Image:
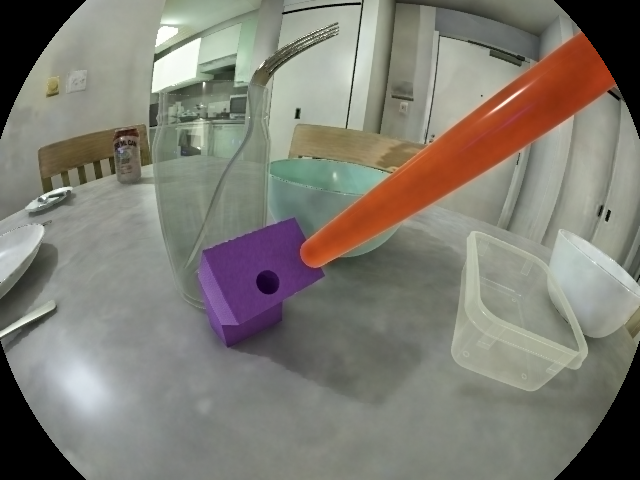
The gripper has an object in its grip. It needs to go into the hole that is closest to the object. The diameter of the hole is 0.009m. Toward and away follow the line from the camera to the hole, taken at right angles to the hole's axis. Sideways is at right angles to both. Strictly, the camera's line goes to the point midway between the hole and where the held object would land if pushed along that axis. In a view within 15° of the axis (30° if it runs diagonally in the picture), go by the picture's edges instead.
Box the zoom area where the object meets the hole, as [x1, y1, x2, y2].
[220, 150, 400, 330]
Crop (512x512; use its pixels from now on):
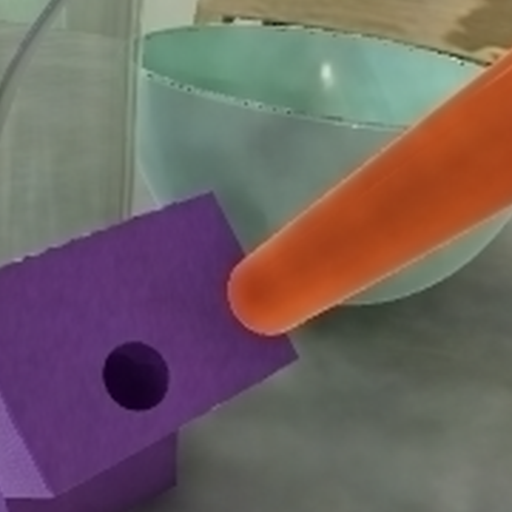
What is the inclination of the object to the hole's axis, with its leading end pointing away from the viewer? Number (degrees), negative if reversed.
0
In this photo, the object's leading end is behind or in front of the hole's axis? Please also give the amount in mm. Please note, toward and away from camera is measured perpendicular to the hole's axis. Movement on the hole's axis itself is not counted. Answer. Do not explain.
behind, 6.4 mm
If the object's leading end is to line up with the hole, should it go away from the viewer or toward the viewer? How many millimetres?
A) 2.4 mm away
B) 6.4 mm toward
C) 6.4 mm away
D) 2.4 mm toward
B
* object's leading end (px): (263,296)
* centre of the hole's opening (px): (136,376)
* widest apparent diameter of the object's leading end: 82 px
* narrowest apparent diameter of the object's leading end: 67 px
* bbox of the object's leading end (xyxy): [226, 257, 299, 335]
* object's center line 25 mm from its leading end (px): (430,186)
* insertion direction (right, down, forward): [-0.51, 0.34, 0.79]
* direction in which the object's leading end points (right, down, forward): [-0.50, 0.36, 0.79]
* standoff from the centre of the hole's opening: 24.5 mm
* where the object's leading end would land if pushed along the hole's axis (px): (173,349)
